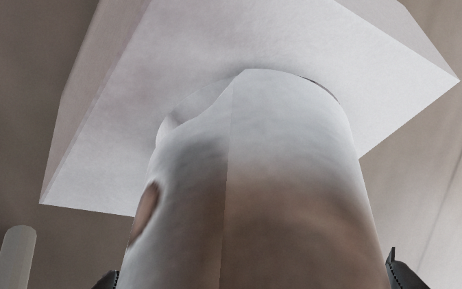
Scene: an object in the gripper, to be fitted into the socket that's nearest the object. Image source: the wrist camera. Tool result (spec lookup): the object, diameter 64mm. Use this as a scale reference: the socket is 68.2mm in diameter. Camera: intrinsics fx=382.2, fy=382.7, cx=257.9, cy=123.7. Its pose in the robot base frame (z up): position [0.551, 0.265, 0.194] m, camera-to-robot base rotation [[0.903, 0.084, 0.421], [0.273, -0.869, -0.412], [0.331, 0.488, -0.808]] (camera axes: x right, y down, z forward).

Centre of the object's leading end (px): (254, 147)
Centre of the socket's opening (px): (252, 143)
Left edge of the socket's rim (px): (160, 163)
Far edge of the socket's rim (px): (262, 189)
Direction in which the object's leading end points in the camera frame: [0.00, -0.69, 0.72]
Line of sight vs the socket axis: 53°
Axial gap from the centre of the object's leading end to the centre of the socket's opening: 7.2 mm
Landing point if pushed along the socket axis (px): (251, 130)
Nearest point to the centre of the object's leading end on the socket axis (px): (255, 159)

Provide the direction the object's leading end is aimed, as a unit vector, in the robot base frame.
[0.24, 0.30, -0.92]

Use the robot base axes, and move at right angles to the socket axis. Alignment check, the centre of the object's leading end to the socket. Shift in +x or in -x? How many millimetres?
+x, 3.2 mm

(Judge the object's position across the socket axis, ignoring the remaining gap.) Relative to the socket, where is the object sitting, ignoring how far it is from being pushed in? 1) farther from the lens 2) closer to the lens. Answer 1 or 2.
2

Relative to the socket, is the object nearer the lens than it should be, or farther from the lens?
Nearer

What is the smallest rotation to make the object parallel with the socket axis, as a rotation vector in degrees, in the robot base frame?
[2, 11, 4]

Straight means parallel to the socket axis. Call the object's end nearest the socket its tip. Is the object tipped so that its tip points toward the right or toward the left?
Its tip points toward the right.

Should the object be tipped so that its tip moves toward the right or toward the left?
Its tip should move toward the left.

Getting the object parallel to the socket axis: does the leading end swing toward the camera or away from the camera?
Toward

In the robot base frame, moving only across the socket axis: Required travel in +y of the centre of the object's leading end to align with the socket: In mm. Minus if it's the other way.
-6.3
